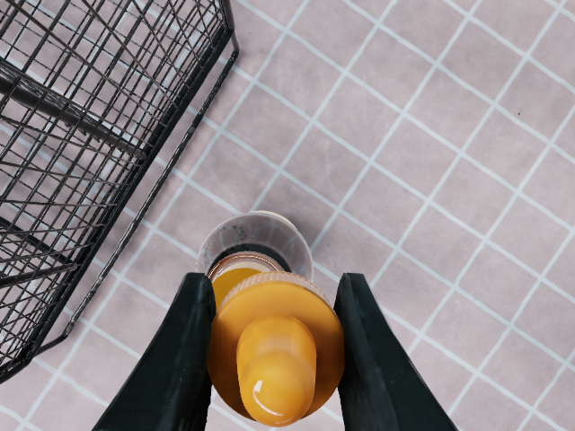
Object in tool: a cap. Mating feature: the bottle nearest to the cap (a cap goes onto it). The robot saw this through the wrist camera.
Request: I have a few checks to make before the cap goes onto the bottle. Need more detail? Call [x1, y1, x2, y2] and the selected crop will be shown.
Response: [110, 131, 410, 431]
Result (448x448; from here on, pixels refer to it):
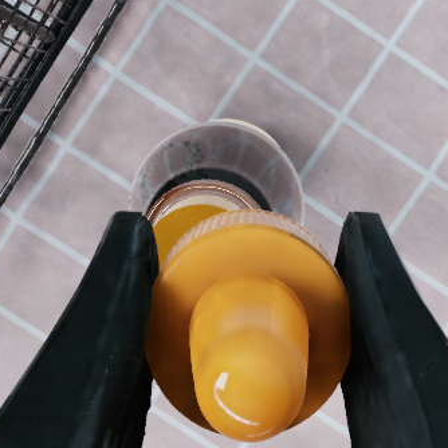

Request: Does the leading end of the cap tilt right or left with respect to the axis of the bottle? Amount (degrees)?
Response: left, 0.3°

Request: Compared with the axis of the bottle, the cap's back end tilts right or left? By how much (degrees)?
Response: right, 0.3°

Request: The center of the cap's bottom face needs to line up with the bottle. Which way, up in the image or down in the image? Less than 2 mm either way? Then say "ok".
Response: ok

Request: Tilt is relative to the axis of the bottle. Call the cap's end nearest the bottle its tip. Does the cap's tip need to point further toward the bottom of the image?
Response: No
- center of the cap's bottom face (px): (247, 302)
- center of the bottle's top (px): (200, 264)
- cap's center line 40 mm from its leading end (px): (248, 380)
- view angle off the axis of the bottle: 14.6°

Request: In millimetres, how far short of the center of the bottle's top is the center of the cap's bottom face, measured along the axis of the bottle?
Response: Hard to tell when looking along the axis: roughly 23 to 38 mm. A side view would settle it.
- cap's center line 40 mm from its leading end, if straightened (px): (246, 415)
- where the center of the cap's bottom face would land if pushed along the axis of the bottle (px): (248, 264)
